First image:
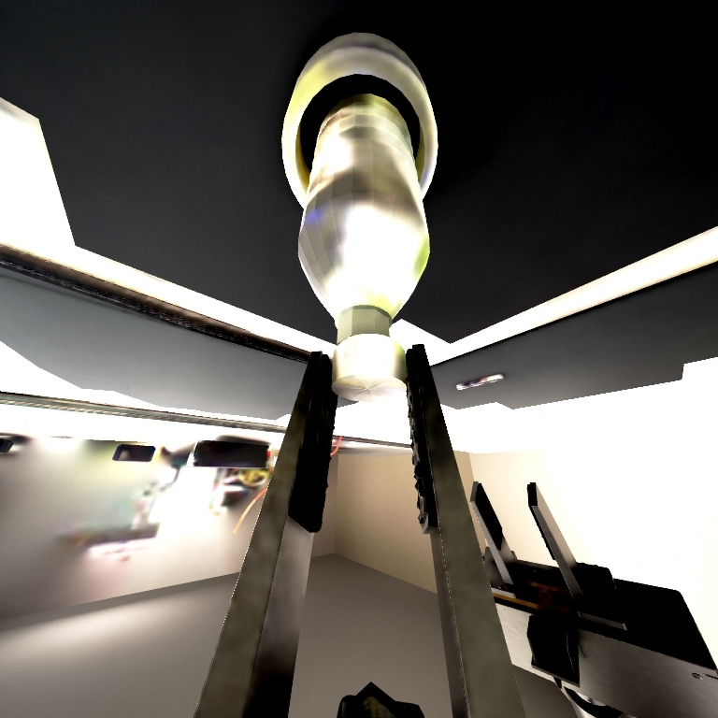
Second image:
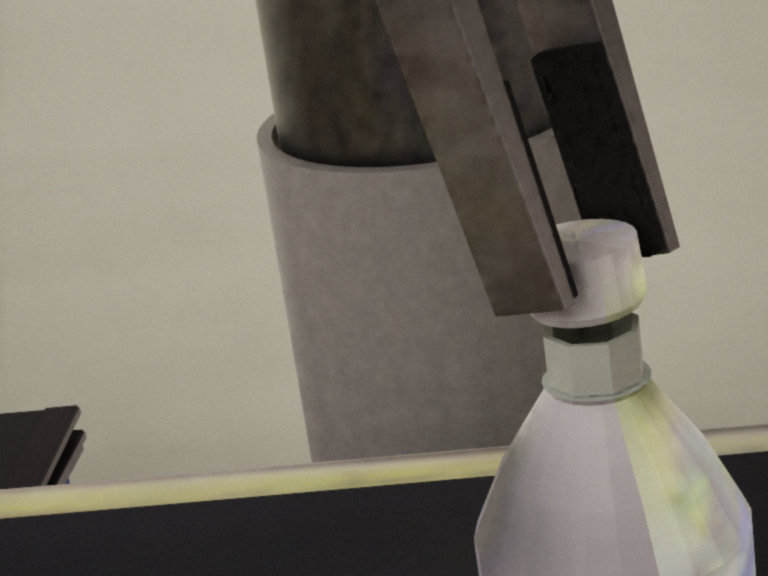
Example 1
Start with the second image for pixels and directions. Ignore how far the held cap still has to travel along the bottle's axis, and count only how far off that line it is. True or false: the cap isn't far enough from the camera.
False

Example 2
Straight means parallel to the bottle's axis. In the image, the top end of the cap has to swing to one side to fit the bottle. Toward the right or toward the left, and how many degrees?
Toward the right, 3°

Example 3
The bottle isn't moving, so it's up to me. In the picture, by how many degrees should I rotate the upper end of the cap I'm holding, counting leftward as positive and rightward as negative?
-3°

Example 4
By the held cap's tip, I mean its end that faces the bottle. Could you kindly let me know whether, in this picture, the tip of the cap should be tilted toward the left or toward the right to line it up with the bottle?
The tip should be tilted toward the left.
